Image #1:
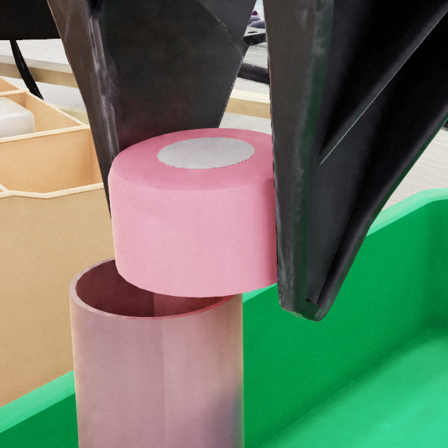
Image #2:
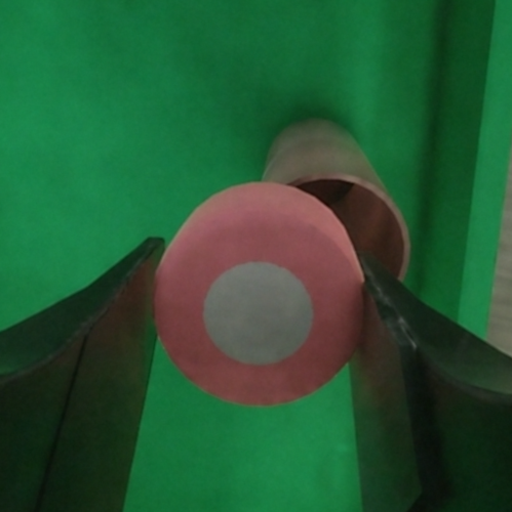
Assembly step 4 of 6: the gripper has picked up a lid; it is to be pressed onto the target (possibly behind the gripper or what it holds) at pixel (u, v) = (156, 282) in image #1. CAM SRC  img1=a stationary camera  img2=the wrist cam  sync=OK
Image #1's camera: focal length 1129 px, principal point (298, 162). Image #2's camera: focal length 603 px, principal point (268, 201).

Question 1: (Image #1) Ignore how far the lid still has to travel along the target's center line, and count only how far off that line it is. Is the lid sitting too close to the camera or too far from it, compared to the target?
Too close

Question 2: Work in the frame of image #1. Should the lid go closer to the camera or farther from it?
Farther

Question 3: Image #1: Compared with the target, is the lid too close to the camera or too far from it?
Too close

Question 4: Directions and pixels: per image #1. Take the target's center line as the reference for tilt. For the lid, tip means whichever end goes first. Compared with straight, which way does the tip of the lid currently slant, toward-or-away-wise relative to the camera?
Away from the camera

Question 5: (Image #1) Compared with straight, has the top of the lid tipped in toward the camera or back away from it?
It has tipped 2 degrees in toward the camera.

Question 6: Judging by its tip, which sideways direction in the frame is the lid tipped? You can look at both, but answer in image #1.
Right

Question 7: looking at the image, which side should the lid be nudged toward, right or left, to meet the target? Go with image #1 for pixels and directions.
left
